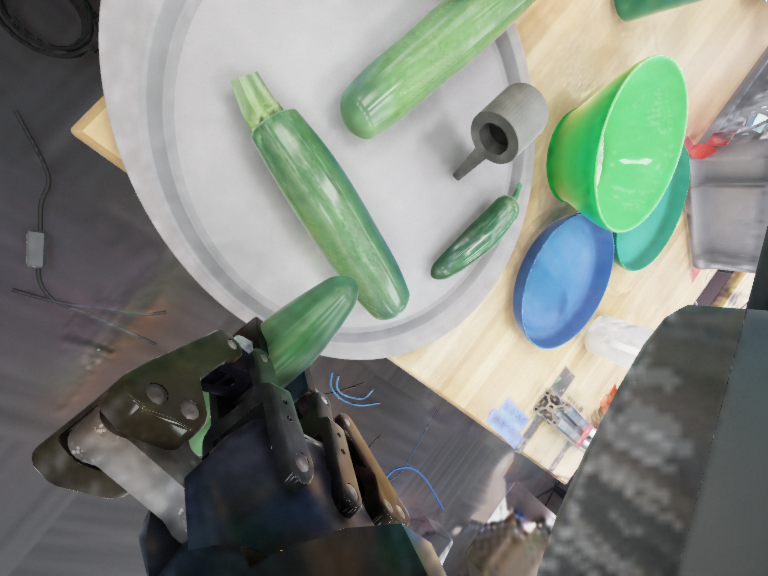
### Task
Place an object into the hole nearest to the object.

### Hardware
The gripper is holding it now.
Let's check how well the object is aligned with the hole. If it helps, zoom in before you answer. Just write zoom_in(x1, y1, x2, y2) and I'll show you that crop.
zoom_in(190, 30, 640, 480)
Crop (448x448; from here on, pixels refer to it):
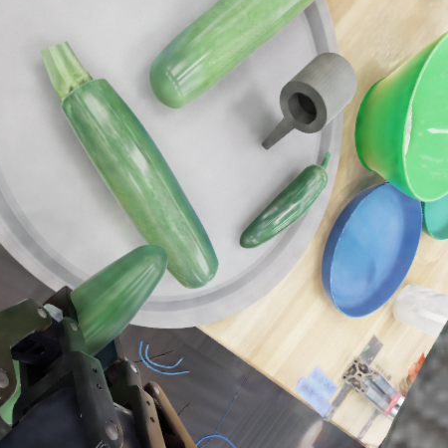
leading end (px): (164, 248)
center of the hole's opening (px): (301, 109)
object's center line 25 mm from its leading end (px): (133, 277)
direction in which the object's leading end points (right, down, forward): [0.72, -0.69, 0.06]
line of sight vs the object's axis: 89°
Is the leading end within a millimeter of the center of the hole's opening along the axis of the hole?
no
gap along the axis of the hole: 0.139 m
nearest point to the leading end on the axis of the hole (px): (159, 245)
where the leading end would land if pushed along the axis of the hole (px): (312, 104)
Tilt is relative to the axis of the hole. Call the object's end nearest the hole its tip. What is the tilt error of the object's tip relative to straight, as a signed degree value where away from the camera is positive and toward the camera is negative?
-5°
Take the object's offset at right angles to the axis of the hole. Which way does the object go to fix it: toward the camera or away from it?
Away from the camera, 10 mm.
